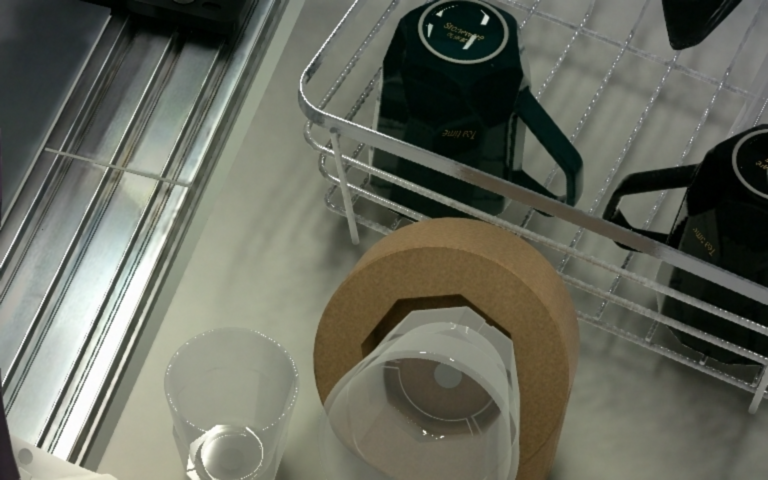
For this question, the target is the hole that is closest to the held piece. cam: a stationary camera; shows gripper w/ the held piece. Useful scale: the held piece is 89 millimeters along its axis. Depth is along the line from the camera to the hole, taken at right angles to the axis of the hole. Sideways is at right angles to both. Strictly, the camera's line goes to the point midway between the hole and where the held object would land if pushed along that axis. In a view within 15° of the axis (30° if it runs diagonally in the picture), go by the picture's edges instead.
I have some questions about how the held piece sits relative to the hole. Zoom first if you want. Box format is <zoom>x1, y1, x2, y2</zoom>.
<zoom>360, 190, 650, 480</zoom>
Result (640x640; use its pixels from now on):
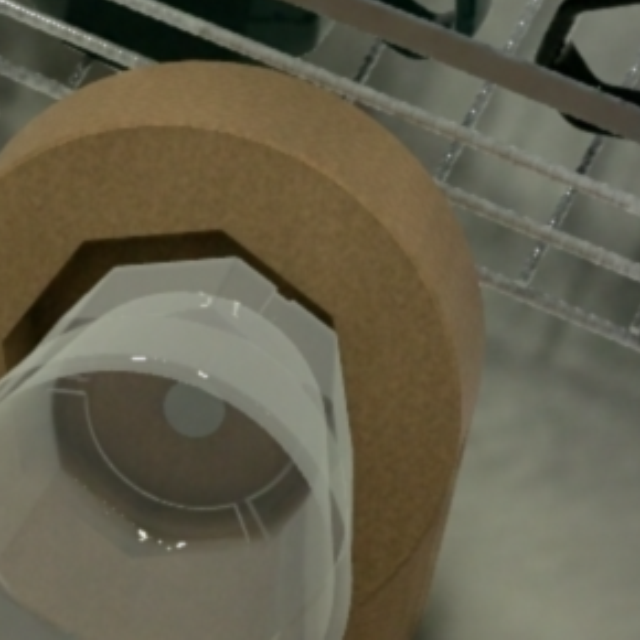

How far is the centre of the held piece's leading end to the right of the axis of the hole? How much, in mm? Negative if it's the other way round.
4.6

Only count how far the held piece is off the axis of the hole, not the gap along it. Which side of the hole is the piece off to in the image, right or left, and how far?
Right, 4.6 mm

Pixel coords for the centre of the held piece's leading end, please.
[197, 401]

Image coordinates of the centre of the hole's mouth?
[175, 395]

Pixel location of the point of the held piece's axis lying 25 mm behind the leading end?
[178, 445]

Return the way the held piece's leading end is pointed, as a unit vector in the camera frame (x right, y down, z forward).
[0.18, -0.29, 0.94]

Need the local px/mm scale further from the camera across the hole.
4.5

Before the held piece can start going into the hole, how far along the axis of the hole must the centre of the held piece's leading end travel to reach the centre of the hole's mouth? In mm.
2.4 mm

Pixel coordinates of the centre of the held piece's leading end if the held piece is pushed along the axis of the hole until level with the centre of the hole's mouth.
[199, 398]

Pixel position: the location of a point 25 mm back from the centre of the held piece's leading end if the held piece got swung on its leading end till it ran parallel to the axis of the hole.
[176, 443]
